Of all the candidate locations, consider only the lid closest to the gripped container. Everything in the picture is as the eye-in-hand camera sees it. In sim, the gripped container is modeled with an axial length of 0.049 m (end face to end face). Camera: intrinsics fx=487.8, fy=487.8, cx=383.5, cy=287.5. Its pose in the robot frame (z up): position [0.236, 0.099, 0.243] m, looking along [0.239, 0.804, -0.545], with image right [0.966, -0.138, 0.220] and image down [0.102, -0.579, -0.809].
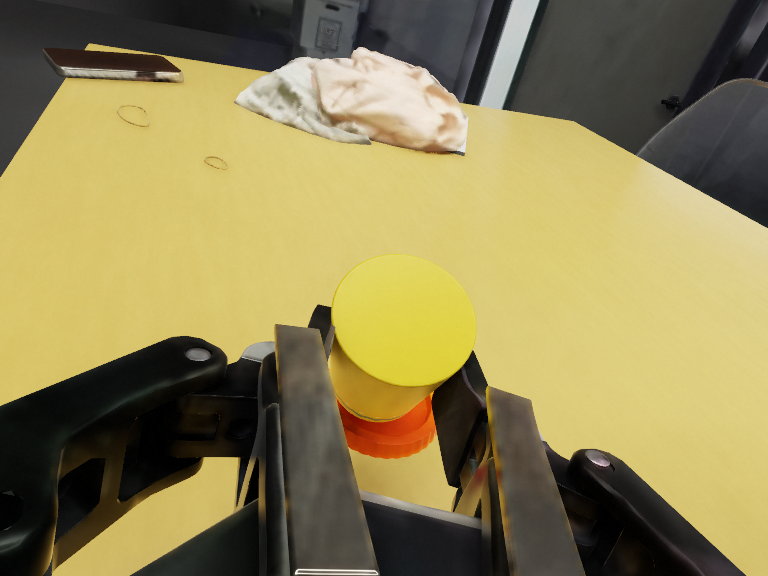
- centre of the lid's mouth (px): x=383, y=393
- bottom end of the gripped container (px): x=377, y=375
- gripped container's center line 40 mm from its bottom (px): x=399, y=328
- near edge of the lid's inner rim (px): x=372, y=431
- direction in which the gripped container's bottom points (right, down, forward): [-0.18, 0.50, 0.85]
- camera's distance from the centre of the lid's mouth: 19.6 cm
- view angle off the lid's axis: 45°
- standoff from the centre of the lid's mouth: 13.9 mm
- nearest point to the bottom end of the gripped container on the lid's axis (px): x=391, y=368
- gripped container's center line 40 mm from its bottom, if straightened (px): x=403, y=287
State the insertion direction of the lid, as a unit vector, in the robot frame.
[0.00, 0.00, -1.00]
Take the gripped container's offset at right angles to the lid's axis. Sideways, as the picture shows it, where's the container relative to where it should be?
Too far left
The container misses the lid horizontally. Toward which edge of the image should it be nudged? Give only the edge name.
right
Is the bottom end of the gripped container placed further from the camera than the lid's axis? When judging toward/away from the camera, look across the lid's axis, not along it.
no
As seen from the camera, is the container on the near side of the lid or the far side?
near
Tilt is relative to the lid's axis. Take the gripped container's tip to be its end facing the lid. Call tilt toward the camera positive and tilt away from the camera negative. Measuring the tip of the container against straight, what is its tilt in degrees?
-25°
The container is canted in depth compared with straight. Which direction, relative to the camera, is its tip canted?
Away from the camera
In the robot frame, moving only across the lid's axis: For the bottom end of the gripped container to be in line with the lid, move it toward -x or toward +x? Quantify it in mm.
+x, 6.1 mm
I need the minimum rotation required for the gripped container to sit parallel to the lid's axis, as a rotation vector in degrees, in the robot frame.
[-25, 5, 0]
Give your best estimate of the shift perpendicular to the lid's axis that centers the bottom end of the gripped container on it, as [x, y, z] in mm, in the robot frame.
[6.1, 4.4, 0.0]
